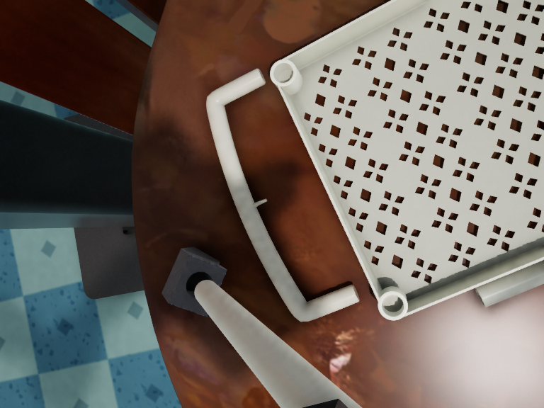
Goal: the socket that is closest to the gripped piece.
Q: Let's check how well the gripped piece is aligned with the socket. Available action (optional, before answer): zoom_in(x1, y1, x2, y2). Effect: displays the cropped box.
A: zoom_in(160, 250, 260, 350)
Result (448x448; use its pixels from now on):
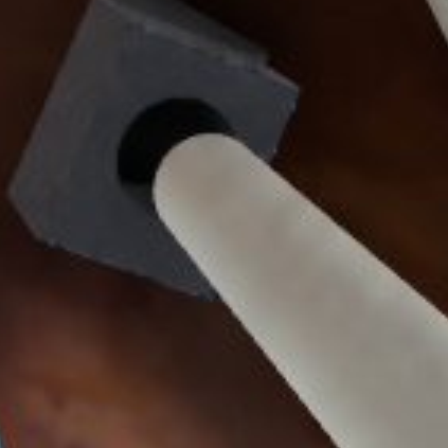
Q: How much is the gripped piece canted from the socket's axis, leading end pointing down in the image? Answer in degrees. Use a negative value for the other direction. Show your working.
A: Leading end at [208, 188]
50 mm back along its center line: [273, 255]
If it were straight, that would be at [302, 278]
The difference has a component of 25.6 px up in the image
At about 8.03 px/mm, that's 25.6 / 8.03 = 3.2 mm
Its tail end leans asin(3.2 / 50) = 4° that way, so its leading end points down in the image
=> 4
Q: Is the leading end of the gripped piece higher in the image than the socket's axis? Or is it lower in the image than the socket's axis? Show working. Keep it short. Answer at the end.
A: Leading end at [208, 188], socket at [177, 158]
Gap along the axis ≈ 30.3 mm
Pushed straight in, it lands at [163, 144]
Its miss has a component of 14.9 px up in the image
Scale that way ≈ 6.32 px/mm
Offset = 14.9 / 6.32 = 2.4 mm
=> higher
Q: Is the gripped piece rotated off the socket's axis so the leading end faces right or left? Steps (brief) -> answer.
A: Leading end at [208, 188]
50 mm back along its center line: [273, 255]
If it were straight, that would be at [302, 278]
The difference has a component of 28.6 px left
At about 7.94 px/mm, that's 28.6 / 7.94 = 3.6 mm
Its tail end leans asin(3.6 / 50) = 4° that way, so its leading end points right
=> right
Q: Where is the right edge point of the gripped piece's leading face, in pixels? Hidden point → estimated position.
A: [262, 184]
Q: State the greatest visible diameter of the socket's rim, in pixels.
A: 126
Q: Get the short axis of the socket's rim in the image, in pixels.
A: 116
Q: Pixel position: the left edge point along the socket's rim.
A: [116, 163]
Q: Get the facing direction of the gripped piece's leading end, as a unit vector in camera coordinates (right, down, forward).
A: [-0.28, 0.00, 0.96]
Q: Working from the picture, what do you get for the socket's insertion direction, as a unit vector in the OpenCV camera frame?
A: [-0.35, -0.06, 0.93]
